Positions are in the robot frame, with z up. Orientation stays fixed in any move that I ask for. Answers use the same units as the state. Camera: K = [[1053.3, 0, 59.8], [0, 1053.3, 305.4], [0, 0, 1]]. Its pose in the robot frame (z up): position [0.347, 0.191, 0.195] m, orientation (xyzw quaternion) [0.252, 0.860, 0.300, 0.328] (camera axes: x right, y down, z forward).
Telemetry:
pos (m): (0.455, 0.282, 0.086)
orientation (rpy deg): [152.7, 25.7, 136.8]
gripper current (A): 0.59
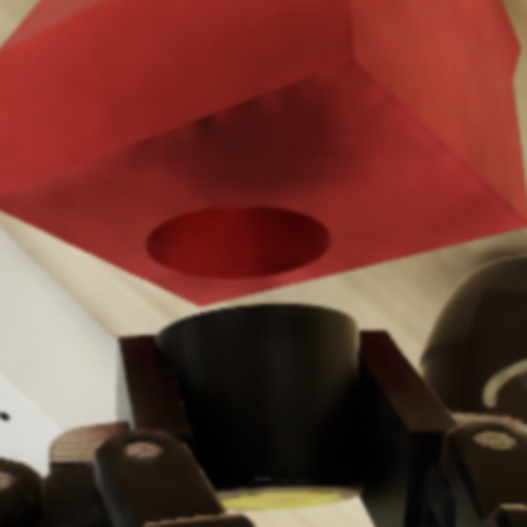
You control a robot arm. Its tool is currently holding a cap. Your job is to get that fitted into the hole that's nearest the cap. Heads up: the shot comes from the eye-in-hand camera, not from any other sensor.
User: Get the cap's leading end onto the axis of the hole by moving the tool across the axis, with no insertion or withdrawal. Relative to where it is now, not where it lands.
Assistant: (0.017, 0.015, -0.009)
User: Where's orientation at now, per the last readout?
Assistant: [152.7, 25.7, 136.8]
